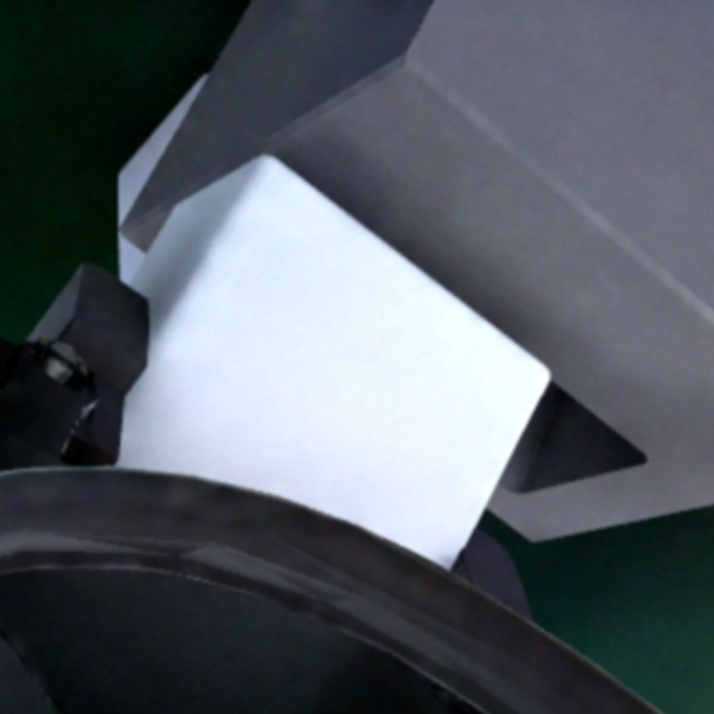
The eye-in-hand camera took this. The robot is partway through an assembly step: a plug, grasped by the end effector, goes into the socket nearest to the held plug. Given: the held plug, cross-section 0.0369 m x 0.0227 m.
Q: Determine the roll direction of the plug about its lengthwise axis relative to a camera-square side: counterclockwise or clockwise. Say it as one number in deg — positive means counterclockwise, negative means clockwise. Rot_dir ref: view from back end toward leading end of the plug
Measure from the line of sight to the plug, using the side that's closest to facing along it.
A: -18
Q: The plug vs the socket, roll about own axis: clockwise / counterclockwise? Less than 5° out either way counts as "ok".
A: ok
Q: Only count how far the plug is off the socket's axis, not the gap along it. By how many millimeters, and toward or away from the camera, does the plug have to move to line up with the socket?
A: 18.9 mm away from the camera.
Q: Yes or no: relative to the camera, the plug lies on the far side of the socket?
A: No
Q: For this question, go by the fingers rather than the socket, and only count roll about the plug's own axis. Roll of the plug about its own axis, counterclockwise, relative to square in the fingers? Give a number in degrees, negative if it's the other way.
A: -4
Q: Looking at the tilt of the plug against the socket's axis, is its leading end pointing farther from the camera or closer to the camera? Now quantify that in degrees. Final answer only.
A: 5° closer
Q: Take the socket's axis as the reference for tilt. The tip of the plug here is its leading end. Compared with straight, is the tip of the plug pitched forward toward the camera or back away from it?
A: The tip is pitched forward toward the camera.
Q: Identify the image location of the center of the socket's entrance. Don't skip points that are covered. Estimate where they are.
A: (453, 381)
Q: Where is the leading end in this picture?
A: (363, 284)
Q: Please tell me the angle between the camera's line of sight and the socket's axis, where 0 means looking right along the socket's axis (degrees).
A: 62
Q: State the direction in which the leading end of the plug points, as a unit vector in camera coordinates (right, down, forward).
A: [0.45, -0.83, 0.33]
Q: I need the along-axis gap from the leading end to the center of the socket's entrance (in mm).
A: 4.5
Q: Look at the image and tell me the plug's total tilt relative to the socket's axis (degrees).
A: 5
